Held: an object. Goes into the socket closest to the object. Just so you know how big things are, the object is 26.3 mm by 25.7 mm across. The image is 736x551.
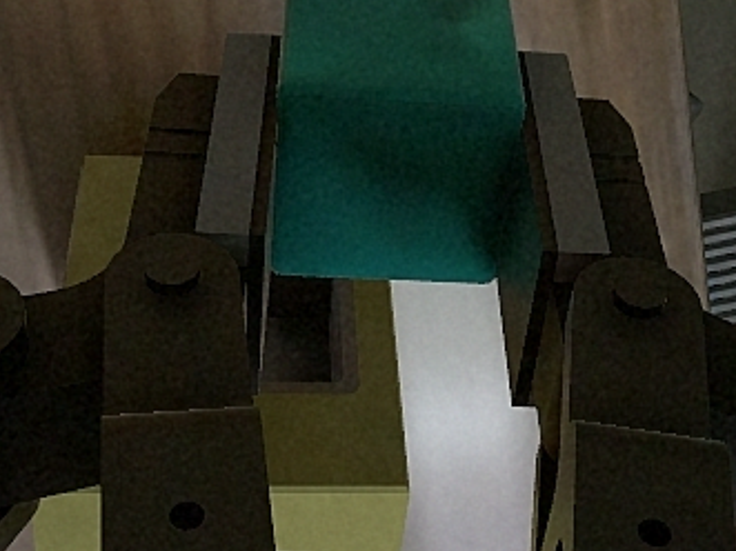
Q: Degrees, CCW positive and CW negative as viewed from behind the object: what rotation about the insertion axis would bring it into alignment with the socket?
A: 3°
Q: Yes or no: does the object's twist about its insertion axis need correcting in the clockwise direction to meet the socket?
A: No
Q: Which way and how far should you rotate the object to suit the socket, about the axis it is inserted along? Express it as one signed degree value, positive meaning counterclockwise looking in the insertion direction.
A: +3°
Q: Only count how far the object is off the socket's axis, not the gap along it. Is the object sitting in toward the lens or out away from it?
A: in
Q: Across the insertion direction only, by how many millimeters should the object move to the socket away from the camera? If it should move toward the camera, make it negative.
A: +8.5 mm
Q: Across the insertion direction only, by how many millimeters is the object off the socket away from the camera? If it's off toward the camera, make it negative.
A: -8.5 mm
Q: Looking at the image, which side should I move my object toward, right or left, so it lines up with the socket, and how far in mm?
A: Left, 17.5 mm
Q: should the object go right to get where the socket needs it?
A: no
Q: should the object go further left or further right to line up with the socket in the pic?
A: further left
